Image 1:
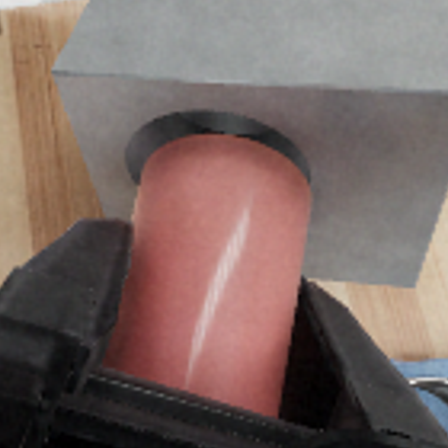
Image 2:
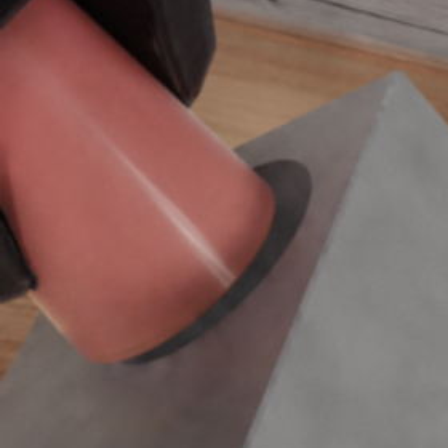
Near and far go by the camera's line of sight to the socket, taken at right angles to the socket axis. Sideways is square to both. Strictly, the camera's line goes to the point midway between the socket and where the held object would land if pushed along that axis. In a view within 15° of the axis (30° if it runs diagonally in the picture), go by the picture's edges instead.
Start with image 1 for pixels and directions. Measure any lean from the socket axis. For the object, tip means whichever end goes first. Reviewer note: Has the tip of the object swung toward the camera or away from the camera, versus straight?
The tip has swung 3.6° away from the camera.
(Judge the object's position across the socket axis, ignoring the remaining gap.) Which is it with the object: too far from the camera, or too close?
Too far from the camera, 4.6 mm.
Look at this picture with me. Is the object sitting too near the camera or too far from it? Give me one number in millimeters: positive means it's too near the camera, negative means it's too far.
-4.6 mm
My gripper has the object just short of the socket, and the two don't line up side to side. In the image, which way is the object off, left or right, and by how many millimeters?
Right, 2.9 mm
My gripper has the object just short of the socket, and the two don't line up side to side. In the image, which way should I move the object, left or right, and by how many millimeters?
Left, 2.9 mm
